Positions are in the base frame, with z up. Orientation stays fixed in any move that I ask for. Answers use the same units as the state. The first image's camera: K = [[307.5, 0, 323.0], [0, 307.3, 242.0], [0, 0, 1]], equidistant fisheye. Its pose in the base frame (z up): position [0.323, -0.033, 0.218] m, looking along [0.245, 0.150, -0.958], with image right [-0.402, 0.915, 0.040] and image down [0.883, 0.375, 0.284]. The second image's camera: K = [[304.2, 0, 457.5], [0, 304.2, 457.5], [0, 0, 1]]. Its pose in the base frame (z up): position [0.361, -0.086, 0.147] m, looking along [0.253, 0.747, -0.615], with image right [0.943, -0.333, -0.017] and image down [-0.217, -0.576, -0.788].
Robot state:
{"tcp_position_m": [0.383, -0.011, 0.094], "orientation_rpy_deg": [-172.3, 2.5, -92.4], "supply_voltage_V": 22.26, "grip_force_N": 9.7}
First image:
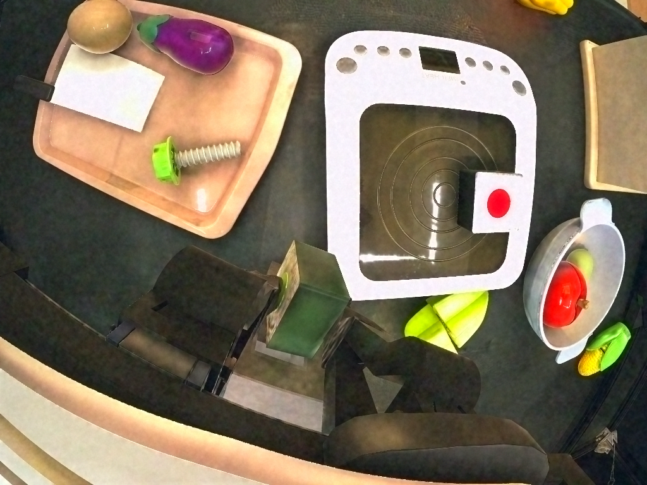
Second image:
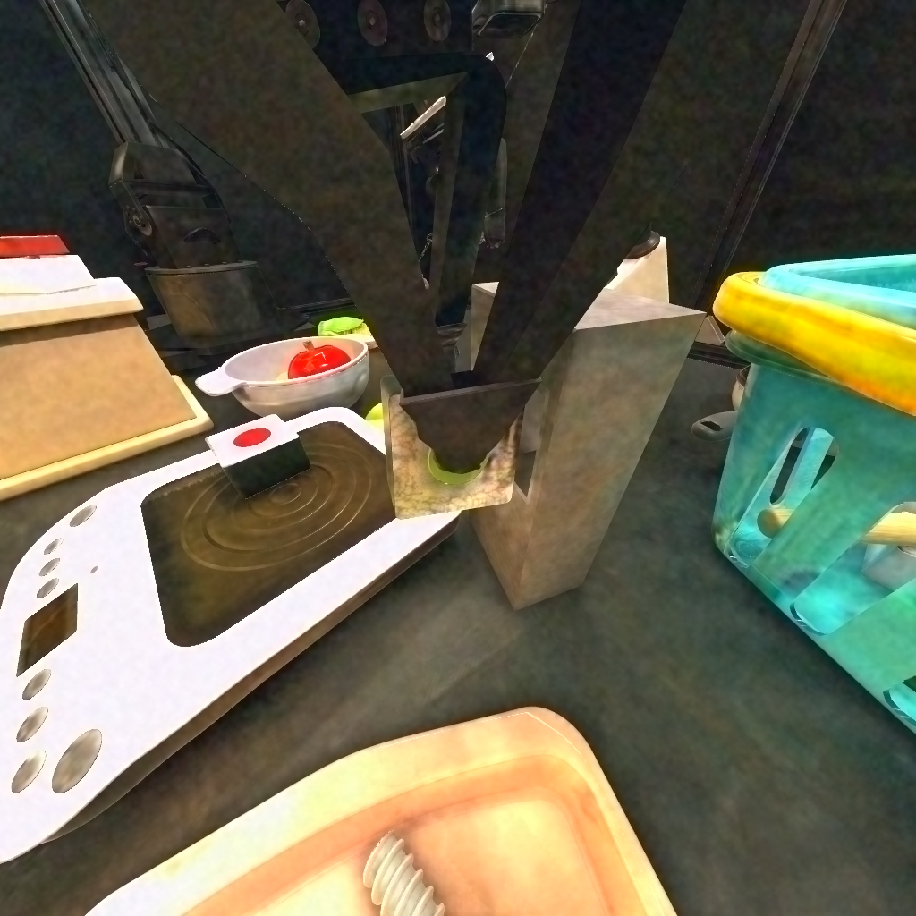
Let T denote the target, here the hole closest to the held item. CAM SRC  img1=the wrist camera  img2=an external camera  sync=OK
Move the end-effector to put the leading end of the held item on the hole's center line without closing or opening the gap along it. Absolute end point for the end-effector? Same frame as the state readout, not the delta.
[0.383, -0.011, 0.094]
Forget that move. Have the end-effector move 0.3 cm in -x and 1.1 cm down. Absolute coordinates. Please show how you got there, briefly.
Now at [0.383, -0.011, 0.094]
Move by [-0.003, 0.000, -0.011]
x: 0.383 - 0.003 = 0.380
y: -0.011 + 0.000 = -0.011
z: 0.094 - 0.011 = 0.083
Answer: [0.380, -0.011, 0.083]
